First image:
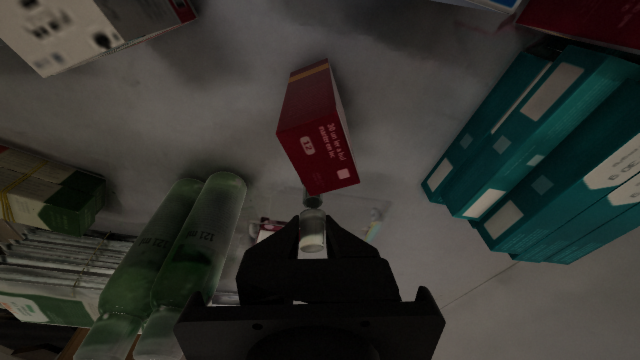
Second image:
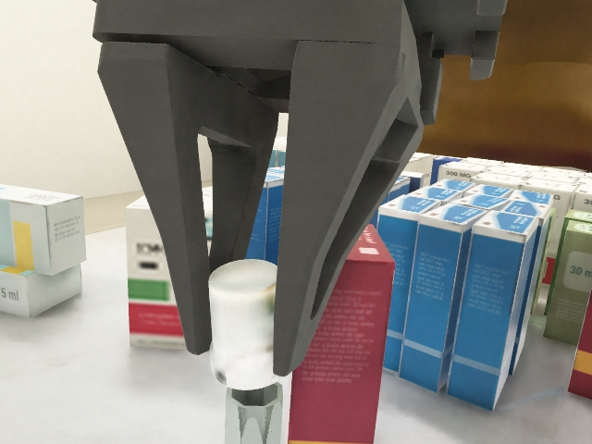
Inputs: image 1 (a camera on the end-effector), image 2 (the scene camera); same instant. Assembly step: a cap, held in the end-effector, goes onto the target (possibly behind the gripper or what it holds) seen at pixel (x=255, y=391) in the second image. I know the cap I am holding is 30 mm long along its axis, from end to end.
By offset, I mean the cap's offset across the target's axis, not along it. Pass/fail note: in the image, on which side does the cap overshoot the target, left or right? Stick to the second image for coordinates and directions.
Left

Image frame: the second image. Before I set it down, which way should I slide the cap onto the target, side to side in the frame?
Right

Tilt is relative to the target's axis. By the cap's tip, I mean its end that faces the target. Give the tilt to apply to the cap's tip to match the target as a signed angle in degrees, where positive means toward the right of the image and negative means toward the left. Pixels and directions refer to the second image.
-5°

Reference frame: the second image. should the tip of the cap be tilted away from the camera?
no

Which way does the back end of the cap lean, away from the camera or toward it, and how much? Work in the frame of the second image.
Toward the camera, 10 degrees.

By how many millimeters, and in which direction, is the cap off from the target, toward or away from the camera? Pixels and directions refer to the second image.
2.6 mm toward the camera
